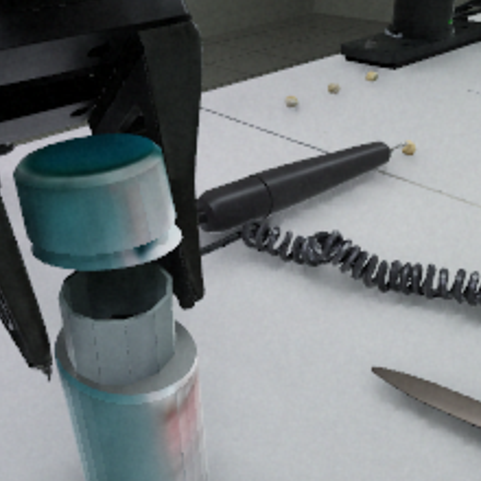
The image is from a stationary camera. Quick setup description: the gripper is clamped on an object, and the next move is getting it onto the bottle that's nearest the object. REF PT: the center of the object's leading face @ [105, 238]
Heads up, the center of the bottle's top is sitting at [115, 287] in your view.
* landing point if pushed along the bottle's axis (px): [109, 278]
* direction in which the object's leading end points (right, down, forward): [0.13, 0.95, 0.30]
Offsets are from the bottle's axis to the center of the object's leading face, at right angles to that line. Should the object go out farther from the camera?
No
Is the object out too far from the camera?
Yes
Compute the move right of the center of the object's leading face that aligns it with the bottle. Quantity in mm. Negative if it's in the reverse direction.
+1.3
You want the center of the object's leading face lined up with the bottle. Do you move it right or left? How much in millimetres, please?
right, 1.3 mm
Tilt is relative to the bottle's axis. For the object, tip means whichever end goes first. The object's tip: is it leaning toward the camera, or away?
toward
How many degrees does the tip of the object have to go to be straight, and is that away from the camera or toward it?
9.2°, away from the camera
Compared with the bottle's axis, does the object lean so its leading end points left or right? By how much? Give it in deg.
right, 2.5°
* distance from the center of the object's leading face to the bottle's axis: 4.7 mm
